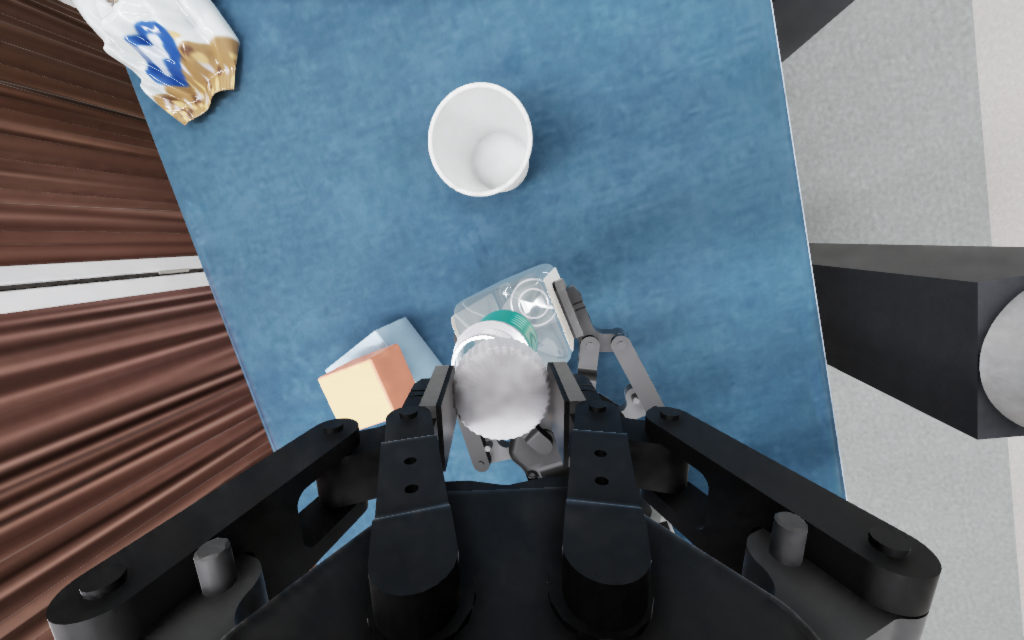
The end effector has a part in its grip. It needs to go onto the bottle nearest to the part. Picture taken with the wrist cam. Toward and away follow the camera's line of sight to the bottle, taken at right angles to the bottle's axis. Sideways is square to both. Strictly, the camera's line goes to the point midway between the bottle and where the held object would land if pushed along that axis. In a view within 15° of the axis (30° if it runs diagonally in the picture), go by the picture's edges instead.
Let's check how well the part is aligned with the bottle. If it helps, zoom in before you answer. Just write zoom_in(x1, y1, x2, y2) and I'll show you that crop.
zoom_in(400, 270, 610, 480)
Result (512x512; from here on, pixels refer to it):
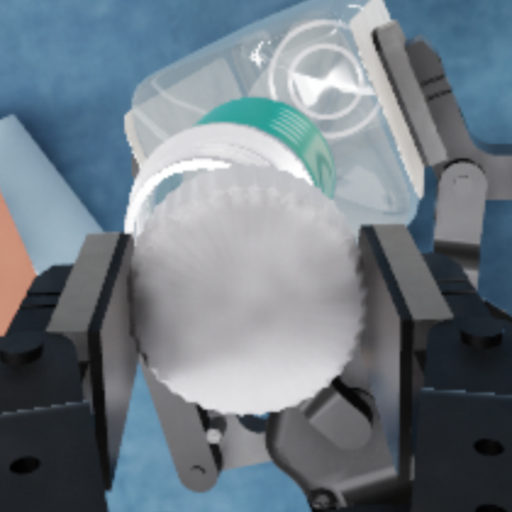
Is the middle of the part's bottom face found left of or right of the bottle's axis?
right
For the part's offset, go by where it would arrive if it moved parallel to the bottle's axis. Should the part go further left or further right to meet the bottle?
left
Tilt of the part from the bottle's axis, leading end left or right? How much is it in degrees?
left, 10 degrees
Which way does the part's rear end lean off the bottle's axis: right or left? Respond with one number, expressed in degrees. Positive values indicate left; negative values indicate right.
-10
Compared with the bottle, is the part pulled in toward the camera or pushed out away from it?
Pulled in
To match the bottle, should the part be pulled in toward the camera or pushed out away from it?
Pushed out
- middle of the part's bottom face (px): (246, 272)
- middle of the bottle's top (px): (206, 243)
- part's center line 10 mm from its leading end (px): (247, 296)
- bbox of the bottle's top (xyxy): [124, 160, 290, 323]
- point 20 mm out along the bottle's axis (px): (178, 283)
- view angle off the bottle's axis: 22 degrees
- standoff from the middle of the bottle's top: 14.6 mm
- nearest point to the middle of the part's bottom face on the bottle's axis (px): (186, 271)
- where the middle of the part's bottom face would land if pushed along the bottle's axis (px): (261, 244)
